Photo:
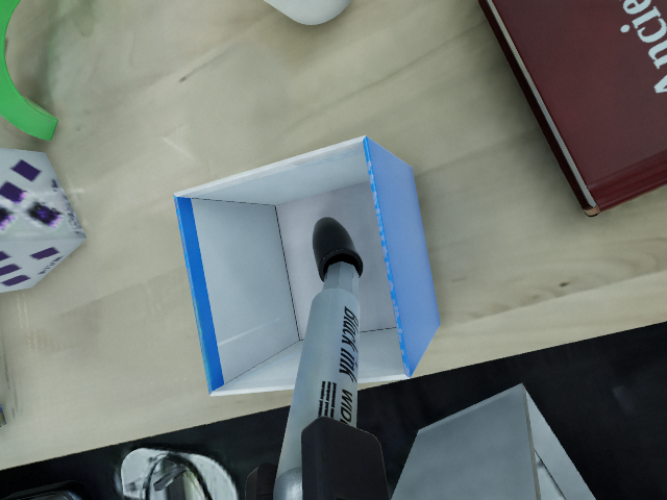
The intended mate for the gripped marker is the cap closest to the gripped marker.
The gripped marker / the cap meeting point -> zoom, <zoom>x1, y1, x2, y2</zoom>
<zoom>280, 230, 420, 370</zoom>
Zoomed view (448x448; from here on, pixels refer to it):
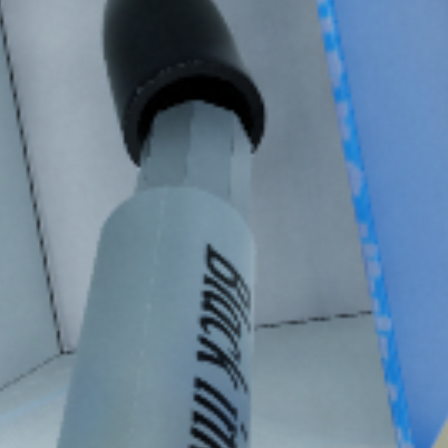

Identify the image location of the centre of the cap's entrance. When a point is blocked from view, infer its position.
(195,126)

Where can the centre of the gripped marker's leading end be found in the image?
(197,146)

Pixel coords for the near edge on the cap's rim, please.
(178,77)

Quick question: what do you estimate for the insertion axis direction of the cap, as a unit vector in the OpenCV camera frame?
[-0.16, -0.46, 0.88]

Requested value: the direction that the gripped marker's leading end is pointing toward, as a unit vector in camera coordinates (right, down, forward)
[0.07, -0.46, 0.89]

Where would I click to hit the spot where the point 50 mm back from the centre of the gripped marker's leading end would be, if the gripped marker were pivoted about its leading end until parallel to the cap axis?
(270,359)

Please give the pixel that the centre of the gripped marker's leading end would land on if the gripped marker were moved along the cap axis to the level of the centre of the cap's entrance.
(193,136)

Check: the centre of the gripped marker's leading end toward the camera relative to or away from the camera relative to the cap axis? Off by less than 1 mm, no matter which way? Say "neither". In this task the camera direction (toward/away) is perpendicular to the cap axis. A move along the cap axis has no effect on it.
Away

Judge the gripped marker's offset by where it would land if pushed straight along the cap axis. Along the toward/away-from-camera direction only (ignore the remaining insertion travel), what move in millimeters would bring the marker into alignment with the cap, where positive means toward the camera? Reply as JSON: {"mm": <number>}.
{"mm": 1.6}

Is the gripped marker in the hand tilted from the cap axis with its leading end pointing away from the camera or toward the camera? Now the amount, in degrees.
Away, 4.2°

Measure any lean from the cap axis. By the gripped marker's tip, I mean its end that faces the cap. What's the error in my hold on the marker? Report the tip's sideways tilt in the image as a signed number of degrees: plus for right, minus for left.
12.7°

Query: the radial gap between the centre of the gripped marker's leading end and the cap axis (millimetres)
1.7 mm

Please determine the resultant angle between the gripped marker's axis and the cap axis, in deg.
13.3°
